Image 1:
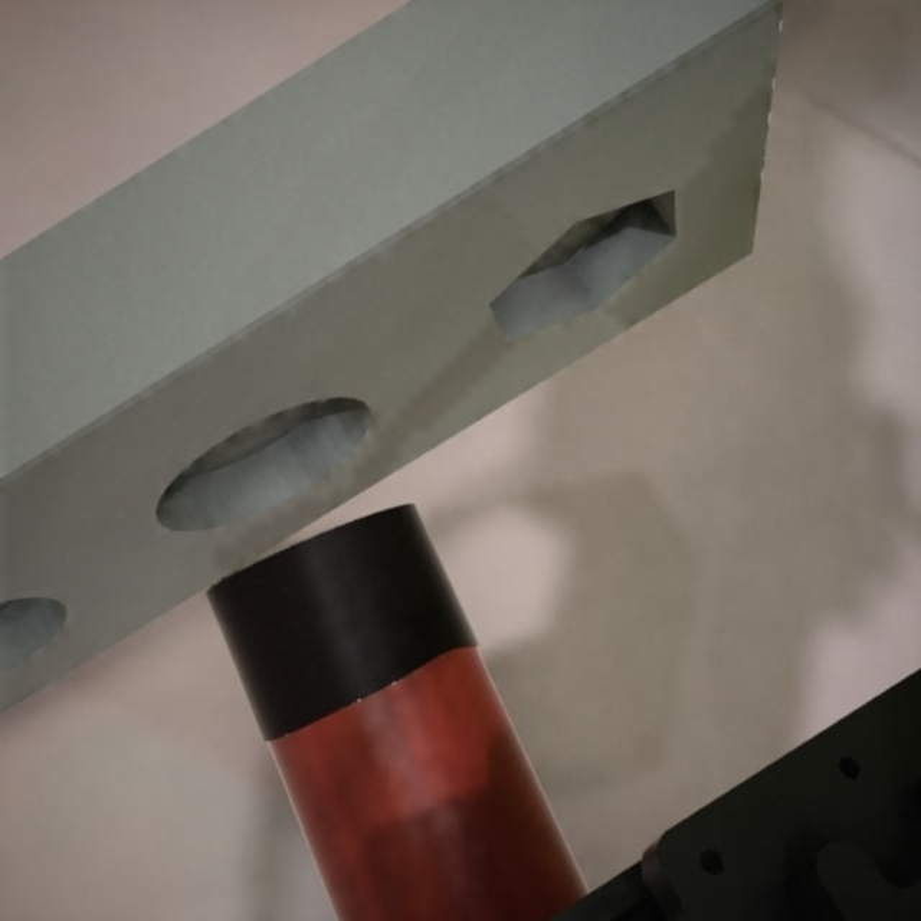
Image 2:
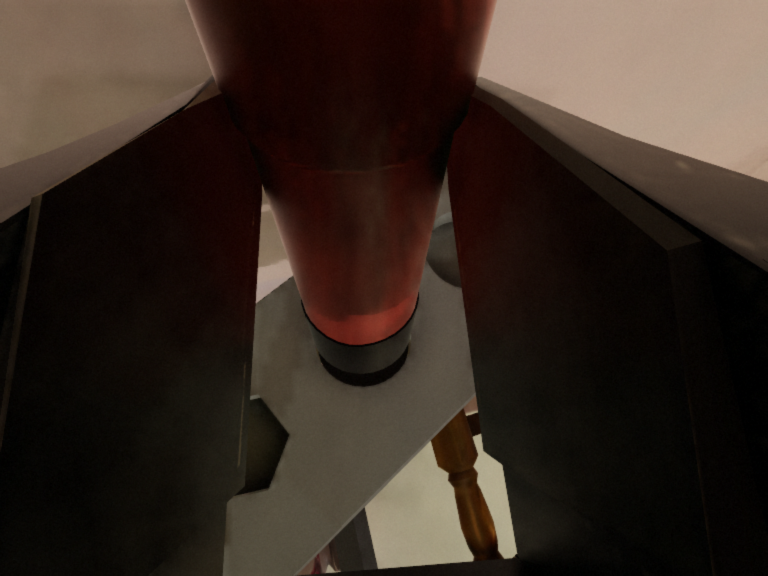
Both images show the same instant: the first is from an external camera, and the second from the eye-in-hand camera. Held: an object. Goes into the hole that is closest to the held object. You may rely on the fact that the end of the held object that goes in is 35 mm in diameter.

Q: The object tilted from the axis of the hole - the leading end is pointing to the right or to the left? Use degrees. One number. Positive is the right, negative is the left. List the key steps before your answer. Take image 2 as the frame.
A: Leading end at (362, 326)
50 mm back along its center line: (357, 235)
If it were straight, that would be at (359, 272)
The difference has a component of 3.1 px to the left
At about 4.15 px/mm, that's 3.1 / 4.15 = 0.7 mm
Its back end leans asin(0.7 / 50) = 1° that way, so its leading end points to the right
=> 1
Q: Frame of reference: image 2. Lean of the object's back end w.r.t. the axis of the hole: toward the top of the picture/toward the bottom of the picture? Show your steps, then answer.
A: Leading end at (362, 326)
50 mm back along its center line: (357, 235)
If it were straight, that would be at (359, 272)
The difference has a component of 39.7 px toward the top of the picture
At about 3.76 px/mm, that's 39.7 / 3.76 = 10.6 mm
Its back end leans asin(10.6 / 50) = 12° that way, so its leading end points toward the bottom of the picture
=> up
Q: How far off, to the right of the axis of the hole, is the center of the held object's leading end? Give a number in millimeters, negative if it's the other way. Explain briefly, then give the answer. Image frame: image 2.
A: Leading end at (362, 326), hole at (363, 337)
Gap along the axis ≈ 15.0 mm
Pushed straight in, it lands at (362, 336)
Its miss has a component of 0.8 px to the left
Scale that way ≈ 2.58 px/mm
Offset = 0.8 / 2.58 = 0.3 mm
=> -0.3
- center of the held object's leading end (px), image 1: (311, 547)
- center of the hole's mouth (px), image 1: (266, 466)
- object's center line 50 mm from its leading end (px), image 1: (440, 853)
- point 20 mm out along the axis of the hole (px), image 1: (325, 574)
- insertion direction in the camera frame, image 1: [-0.49, -0.83, 0.28]
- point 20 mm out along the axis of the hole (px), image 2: (362, 324)
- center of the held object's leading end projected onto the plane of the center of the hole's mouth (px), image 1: (267, 467)
